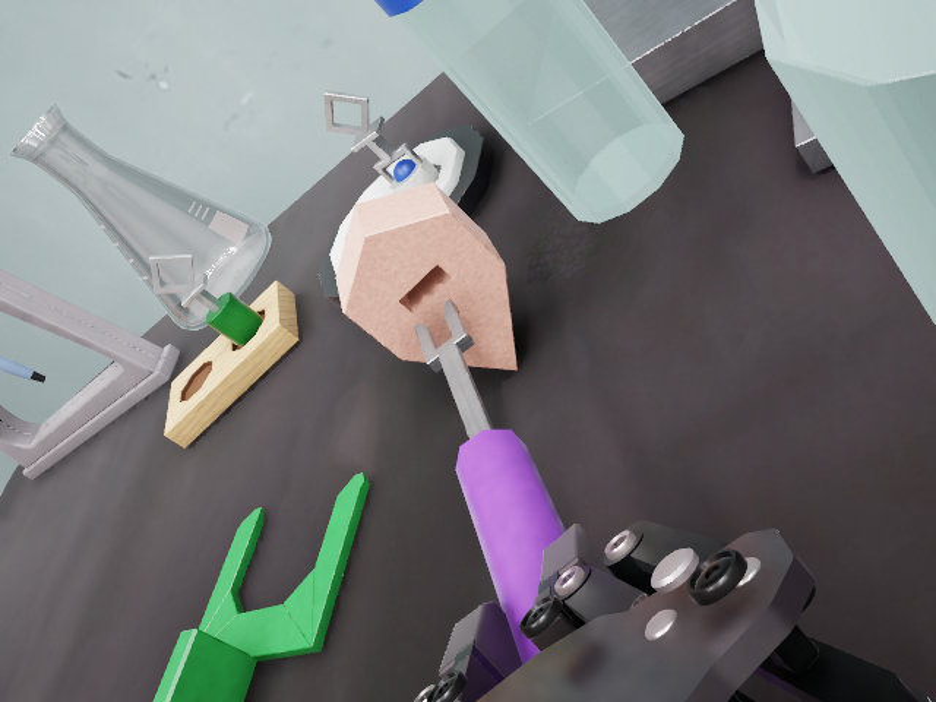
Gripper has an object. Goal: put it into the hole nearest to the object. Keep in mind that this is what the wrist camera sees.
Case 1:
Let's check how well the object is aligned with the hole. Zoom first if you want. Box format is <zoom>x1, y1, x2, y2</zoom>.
<zoom>320, 240, 540, 460</zoom>
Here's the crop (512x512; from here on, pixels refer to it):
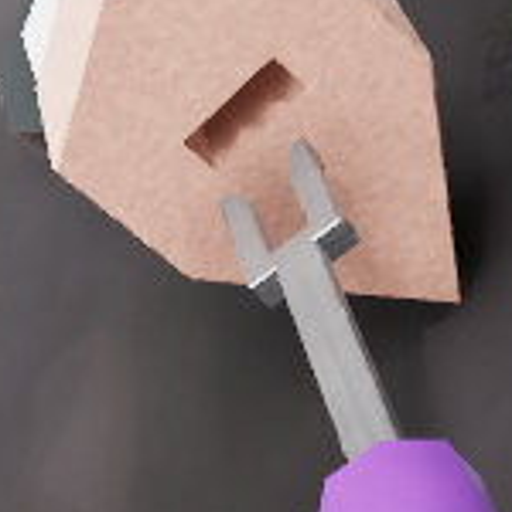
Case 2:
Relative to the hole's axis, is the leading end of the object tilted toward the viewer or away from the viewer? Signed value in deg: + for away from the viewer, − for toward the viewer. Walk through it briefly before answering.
If it were straight, the object would be seen about 30° from end-on
It's seen about 30° from end-on
Its back end leans 30 - 30 = 0°
Final answer: 0
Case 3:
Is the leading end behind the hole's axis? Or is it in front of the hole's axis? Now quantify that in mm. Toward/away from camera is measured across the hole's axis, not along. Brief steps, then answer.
Leading end at (269, 178), hole at (244, 114)
Gap along the axis ≈ 2.9 mm
Pushed straight in, it lands at (265, 167)
Its miss has a component of 56.7 px away from the viewer
Scale that way ≈ 6.78 px/mm
Offset = 56.7 / 6.78 = 8.4 mm
Final answer: 8.4 mm behind
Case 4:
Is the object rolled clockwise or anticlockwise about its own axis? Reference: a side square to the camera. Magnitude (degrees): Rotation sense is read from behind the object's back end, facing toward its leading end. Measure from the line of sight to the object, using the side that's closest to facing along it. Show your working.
Across its leading end, its midline runs from (226, 210) to (311, 145)
Square to the camera, that would run from (218, 198) to (319, 158)
So it's rolled about 18° anticlockwise
Final answer: 18° anticlockwise
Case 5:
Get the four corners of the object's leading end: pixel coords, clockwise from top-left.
(217, 200), (302, 134), (321, 155), (236, 220)
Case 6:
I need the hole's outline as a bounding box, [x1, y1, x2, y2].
[181, 56, 306, 171]
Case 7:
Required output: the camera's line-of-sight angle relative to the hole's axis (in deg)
28
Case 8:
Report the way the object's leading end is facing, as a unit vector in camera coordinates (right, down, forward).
[-0.22, -0.51, 0.83]
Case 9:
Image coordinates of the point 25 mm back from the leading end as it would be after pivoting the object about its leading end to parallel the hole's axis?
(308, 275)
